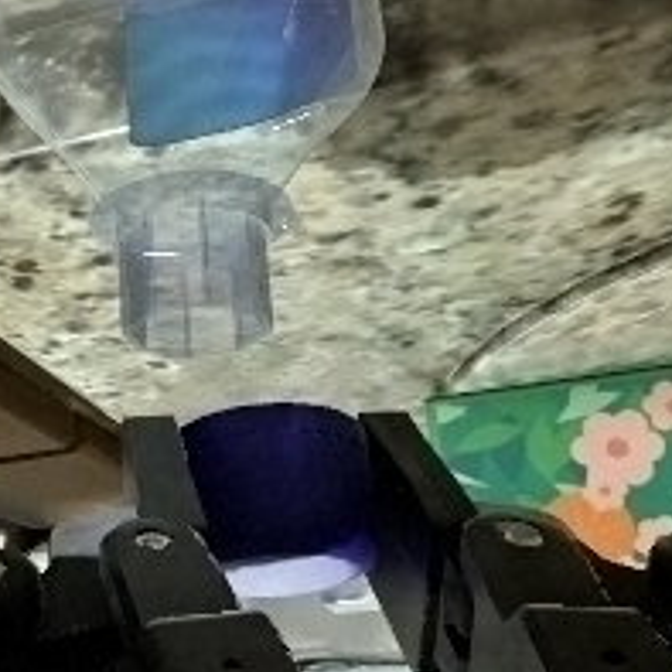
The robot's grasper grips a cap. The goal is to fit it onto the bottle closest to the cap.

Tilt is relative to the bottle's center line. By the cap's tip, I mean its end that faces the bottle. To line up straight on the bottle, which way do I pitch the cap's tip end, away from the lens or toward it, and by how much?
Toward the lens, 6°

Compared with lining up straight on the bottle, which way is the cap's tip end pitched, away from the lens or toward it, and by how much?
Away from the lens, 6°

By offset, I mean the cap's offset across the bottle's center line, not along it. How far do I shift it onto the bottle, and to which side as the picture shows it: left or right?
9 mm to the left

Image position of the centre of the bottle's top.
(198, 332)

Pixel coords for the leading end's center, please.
(265, 441)

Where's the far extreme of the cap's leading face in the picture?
(265, 474)

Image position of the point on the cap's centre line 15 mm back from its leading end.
(274, 538)

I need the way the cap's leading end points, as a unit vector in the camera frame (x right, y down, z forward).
[-0.03, -0.91, 0.42]

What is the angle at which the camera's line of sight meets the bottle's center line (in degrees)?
69

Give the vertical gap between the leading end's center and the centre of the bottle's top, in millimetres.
19

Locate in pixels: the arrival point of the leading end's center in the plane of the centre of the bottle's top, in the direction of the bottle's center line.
(256, 324)

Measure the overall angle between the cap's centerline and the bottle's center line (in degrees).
6
